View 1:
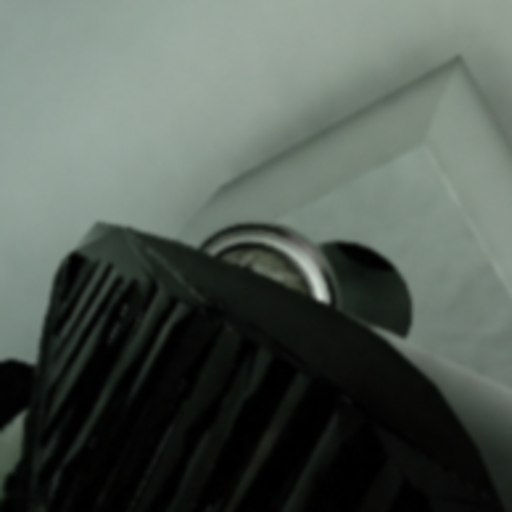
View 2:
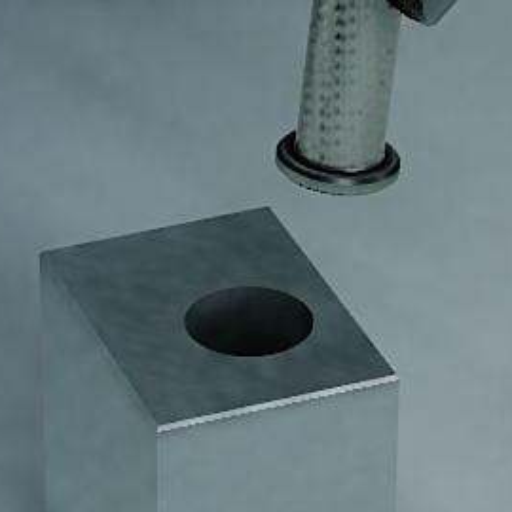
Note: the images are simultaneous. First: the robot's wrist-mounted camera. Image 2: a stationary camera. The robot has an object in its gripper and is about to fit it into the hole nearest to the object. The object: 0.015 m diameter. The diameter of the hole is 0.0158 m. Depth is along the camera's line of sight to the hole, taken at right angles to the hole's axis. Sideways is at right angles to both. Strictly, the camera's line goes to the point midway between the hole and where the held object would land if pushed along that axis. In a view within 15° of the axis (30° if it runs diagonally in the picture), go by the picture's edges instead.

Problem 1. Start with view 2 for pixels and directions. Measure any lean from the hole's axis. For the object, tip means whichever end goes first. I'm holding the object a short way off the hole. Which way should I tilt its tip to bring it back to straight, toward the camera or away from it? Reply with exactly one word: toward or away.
away
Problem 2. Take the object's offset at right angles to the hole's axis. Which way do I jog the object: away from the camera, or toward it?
toward
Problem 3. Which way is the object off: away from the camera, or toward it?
away
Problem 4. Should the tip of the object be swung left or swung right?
It should be swung right.
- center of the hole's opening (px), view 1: (342, 306)
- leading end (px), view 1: (264, 296)
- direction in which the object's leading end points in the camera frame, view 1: [0.32, -0.20, 0.93]
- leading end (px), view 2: (336, 167)
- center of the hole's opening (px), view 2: (248, 321)
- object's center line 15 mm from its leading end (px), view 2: (351, 55)
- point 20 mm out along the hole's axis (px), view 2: (249, 180)
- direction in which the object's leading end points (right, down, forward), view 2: [-0.10, 0.86, 0.50]
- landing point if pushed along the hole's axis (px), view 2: (334, 313)
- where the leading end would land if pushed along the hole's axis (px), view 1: (310, 221)
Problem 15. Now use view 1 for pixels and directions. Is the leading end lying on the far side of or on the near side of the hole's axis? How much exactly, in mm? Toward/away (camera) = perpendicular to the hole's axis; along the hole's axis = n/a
7.5 mm to the near side
